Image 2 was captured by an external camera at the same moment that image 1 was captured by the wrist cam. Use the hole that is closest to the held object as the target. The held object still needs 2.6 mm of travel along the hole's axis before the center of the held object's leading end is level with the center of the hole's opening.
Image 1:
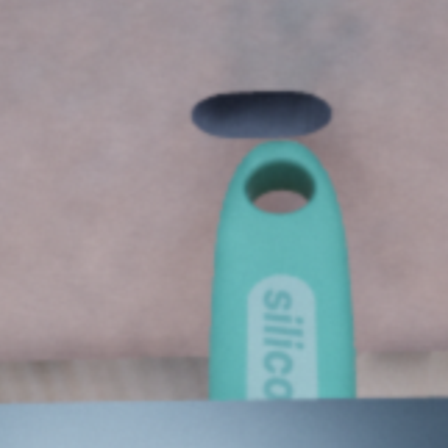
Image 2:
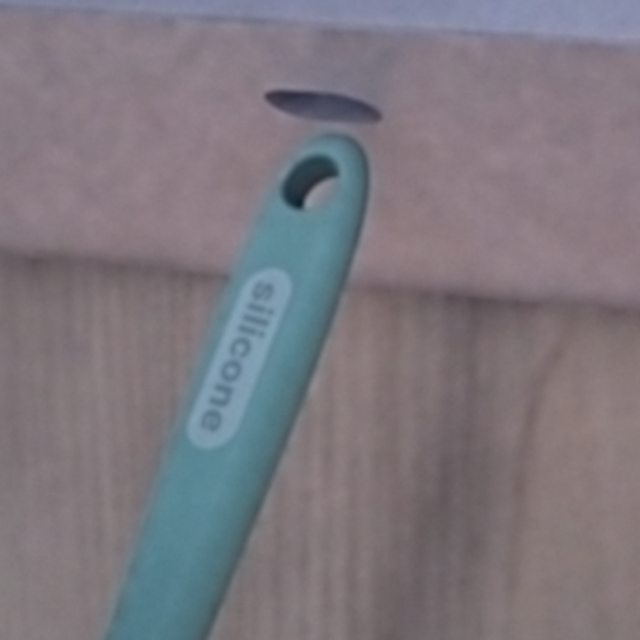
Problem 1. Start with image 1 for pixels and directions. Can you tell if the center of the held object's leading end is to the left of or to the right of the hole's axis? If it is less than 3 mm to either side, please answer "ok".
ok
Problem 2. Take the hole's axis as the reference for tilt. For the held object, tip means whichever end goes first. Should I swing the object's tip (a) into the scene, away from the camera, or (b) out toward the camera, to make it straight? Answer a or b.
b
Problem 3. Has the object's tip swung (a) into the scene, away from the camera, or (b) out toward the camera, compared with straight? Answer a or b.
a
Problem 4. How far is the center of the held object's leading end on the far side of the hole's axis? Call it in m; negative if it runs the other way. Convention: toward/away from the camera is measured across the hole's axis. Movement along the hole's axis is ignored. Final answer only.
+0.003
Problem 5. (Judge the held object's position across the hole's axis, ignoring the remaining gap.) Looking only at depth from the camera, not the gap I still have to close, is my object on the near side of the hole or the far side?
It's on the far side.
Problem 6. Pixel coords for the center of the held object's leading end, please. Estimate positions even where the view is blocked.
[279, 147]
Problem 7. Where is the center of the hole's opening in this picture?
[261, 115]
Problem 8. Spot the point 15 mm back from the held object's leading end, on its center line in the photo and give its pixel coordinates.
[281, 254]
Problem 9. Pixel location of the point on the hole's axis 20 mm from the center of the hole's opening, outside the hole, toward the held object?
[263, 269]
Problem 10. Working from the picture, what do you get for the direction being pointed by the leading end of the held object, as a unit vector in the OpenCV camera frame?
[-0.01, -0.79, 0.61]
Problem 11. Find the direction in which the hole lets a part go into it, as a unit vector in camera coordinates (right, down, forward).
[-0.02, -0.85, 0.53]
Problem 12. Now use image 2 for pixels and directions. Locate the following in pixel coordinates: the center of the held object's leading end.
[342, 136]
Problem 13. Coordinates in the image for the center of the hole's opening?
[323, 106]
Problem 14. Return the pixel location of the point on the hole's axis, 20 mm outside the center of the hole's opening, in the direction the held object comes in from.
[278, 259]
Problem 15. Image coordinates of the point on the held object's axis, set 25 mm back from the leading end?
[274, 318]
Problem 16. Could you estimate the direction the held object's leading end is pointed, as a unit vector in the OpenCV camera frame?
[0.32, -0.86, 0.40]
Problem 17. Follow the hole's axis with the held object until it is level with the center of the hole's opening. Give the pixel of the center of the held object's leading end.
[347, 117]
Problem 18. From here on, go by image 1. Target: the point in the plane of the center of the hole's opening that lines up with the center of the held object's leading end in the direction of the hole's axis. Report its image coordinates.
[279, 128]
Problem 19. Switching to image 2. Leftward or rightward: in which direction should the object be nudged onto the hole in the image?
Leftward
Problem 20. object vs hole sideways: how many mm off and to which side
3 mm, right
